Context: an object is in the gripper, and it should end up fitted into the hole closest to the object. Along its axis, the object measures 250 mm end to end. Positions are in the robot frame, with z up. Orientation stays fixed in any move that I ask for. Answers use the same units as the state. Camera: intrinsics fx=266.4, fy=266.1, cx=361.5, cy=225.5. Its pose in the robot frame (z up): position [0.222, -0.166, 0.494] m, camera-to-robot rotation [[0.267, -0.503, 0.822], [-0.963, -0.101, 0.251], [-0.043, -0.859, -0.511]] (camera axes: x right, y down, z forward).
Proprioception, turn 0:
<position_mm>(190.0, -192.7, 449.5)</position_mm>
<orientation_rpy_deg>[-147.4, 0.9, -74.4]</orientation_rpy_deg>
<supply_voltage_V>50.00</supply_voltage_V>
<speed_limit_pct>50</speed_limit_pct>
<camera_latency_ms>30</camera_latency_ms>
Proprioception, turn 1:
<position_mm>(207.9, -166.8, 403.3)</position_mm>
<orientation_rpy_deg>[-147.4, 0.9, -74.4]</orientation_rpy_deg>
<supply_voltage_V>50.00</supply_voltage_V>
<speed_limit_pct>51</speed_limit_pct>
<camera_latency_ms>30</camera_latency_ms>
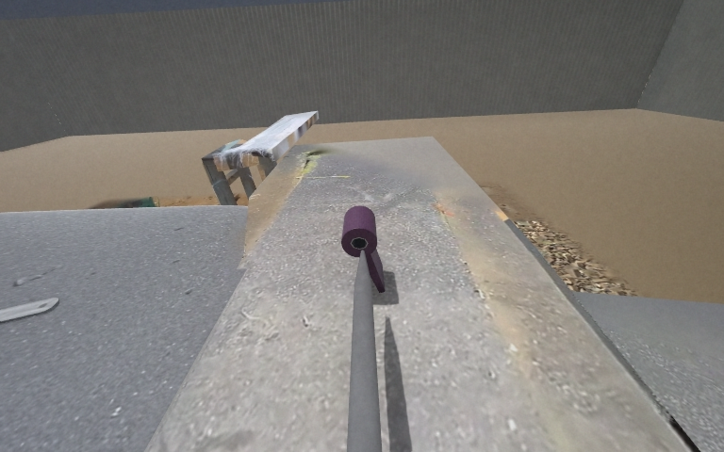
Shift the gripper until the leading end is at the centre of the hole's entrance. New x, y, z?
(217.3, -162.1, 401.6)
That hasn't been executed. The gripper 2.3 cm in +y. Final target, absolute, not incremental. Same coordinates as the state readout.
(207.9, -143.8, 403.3)
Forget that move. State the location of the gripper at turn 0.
(190.0, -192.7, 449.5)
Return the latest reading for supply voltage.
50.00 V
